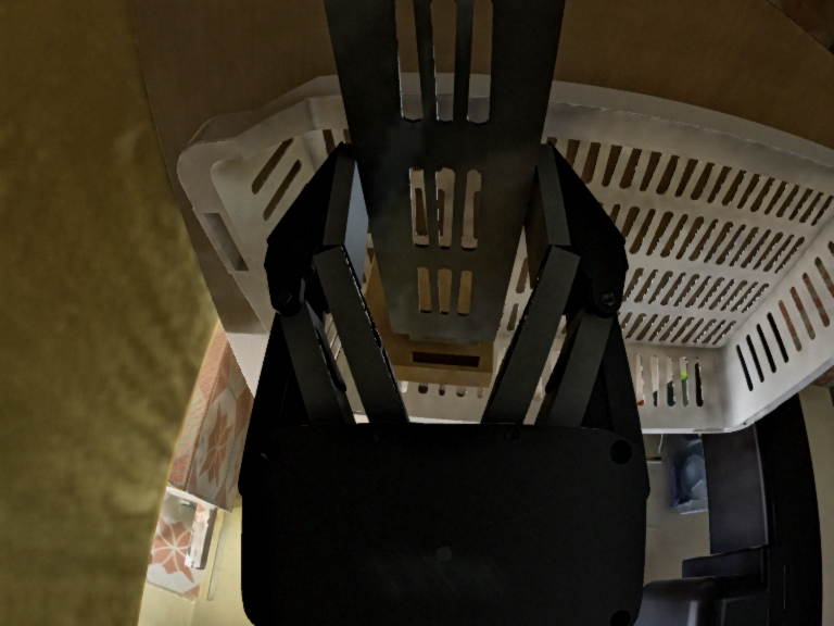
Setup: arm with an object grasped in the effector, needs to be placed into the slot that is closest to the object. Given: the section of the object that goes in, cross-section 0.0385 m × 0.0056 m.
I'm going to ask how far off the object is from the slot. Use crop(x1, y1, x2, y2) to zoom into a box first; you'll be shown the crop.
crop(280, 140, 600, 460)
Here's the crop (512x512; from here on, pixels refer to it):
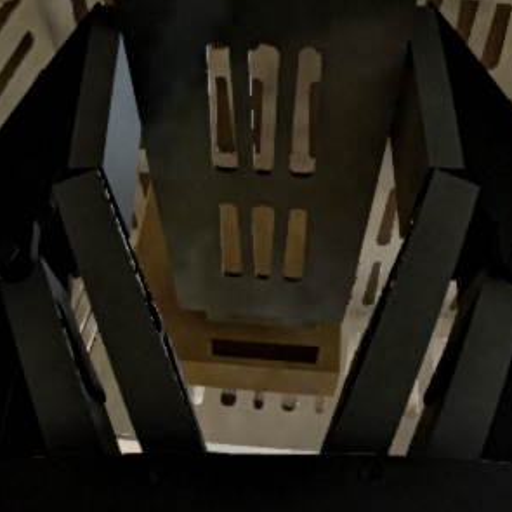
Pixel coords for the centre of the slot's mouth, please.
(264, 351)
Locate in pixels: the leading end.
(263, 317)
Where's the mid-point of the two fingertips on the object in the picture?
(264, 37)
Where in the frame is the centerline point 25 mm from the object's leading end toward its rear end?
(264, 283)
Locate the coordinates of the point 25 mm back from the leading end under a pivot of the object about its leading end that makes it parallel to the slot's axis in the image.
(264, 277)
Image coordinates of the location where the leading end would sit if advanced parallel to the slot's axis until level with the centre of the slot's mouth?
(263, 338)
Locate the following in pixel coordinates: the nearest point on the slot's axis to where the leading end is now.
(264, 330)
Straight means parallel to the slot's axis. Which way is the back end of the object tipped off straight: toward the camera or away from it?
The back end is tipped toward the camera.
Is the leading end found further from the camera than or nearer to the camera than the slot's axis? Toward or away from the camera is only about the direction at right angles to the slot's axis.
Further
